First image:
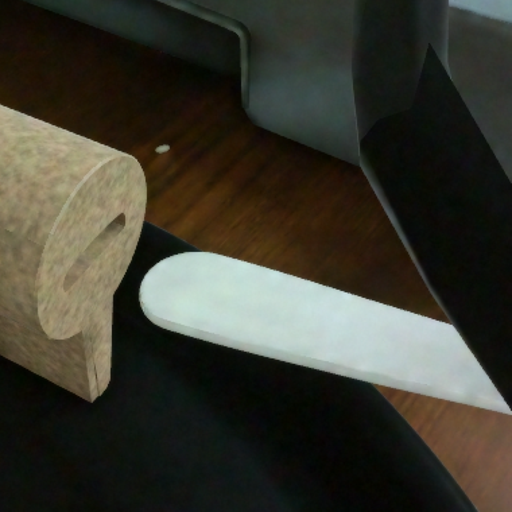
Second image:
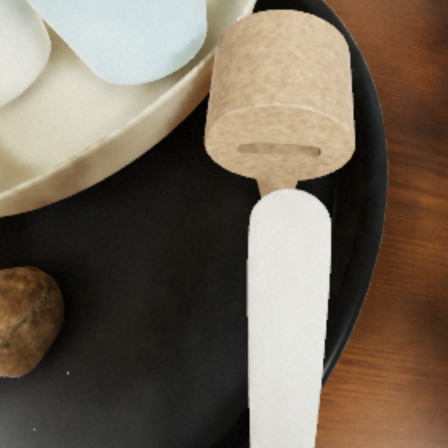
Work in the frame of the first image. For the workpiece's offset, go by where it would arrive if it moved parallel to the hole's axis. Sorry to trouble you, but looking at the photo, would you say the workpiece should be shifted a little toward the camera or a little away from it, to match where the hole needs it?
toward

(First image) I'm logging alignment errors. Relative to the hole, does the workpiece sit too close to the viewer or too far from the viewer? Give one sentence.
It sits too far from the viewer.

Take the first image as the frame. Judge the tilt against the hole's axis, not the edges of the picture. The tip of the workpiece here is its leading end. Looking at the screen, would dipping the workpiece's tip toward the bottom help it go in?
No

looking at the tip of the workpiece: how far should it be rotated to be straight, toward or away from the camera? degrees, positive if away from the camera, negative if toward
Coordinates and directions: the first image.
-8°
